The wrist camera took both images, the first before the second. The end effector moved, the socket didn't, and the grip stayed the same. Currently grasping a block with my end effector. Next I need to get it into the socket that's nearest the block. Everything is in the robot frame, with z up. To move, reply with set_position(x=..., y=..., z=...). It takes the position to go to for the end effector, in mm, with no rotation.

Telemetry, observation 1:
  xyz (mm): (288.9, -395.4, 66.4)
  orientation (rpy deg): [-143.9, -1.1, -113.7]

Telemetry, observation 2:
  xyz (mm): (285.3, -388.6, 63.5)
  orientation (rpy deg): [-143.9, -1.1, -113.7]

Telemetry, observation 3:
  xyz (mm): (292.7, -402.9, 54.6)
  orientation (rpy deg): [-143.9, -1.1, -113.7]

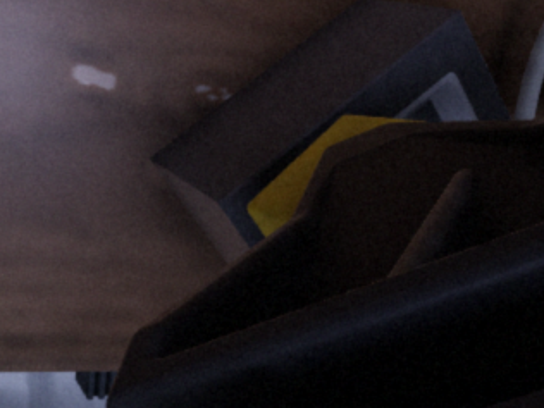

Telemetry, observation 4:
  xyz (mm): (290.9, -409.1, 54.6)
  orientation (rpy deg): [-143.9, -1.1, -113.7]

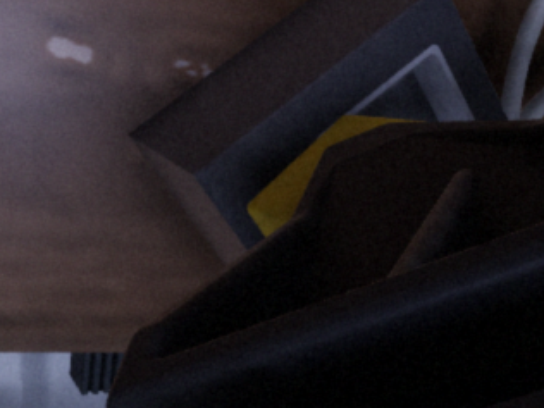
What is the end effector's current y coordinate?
-409.1 mm
